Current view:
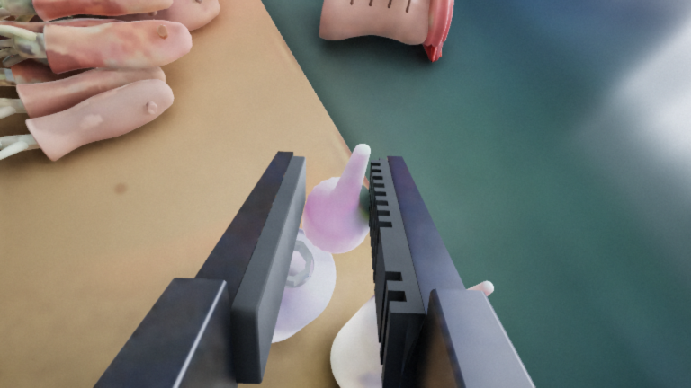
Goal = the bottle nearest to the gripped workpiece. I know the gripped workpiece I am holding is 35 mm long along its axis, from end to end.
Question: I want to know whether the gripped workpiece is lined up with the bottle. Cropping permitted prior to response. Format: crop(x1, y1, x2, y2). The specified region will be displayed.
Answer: crop(240, 150, 440, 350)
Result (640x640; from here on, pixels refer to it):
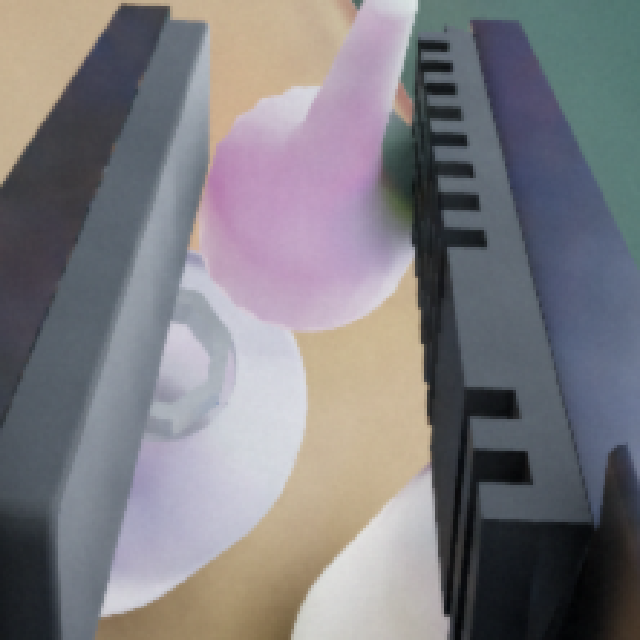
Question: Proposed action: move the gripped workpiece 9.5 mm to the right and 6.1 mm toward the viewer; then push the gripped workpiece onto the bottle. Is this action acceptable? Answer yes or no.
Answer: No. That move goes the wrong way. Move the gripped workpiece 9.5 mm to the left and 6.1 mm toward the viewer. Then slide it straight on.
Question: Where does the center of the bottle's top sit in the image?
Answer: [159, 349]
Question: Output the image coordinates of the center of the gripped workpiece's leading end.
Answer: [302, 234]
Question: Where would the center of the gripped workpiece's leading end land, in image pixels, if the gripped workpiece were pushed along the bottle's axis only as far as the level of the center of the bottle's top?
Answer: [278, 306]
